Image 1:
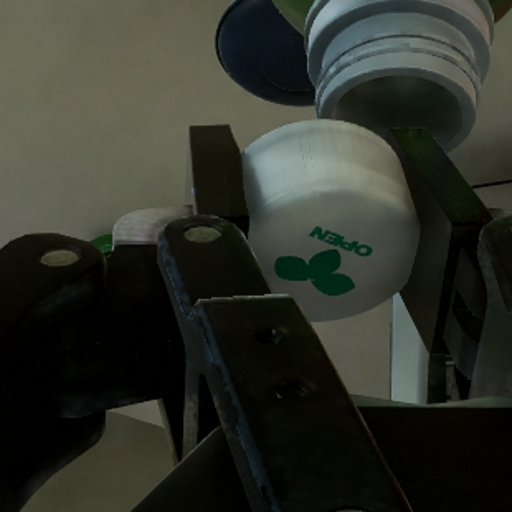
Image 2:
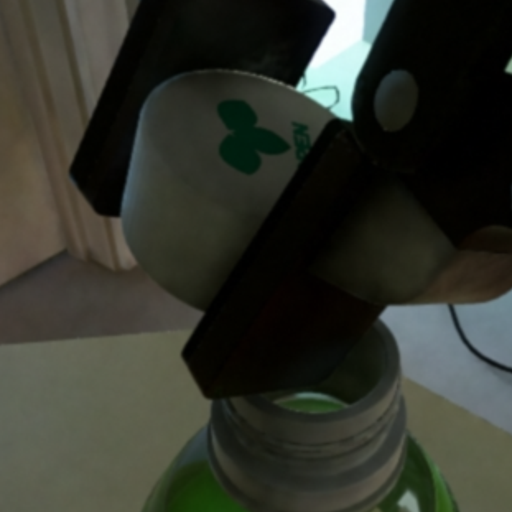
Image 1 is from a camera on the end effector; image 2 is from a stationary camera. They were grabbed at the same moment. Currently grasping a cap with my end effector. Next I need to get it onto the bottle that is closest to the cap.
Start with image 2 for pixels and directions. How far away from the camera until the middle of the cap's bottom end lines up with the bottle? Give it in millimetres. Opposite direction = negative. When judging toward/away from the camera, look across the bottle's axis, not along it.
-9
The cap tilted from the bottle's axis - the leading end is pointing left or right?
left
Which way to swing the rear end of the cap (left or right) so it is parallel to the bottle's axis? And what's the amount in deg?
17° left
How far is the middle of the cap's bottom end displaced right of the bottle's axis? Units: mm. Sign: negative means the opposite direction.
-11
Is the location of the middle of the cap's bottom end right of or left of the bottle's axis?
left
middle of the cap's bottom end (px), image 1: (310, 189)
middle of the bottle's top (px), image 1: (395, 120)
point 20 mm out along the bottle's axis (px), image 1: (394, 217)
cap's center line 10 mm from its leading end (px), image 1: (319, 229)
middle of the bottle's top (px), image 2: (313, 353)
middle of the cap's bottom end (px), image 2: (234, 244)
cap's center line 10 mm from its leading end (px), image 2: (253, 187)
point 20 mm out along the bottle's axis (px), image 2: (316, 246)
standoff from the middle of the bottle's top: 13 mm
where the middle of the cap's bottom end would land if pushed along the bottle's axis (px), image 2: (239, 310)
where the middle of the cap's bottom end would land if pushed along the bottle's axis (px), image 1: (315, 130)
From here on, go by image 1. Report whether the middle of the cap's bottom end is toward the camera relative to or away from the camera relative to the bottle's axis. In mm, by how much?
3 mm away
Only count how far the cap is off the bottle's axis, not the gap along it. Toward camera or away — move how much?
3 mm toward the camera.
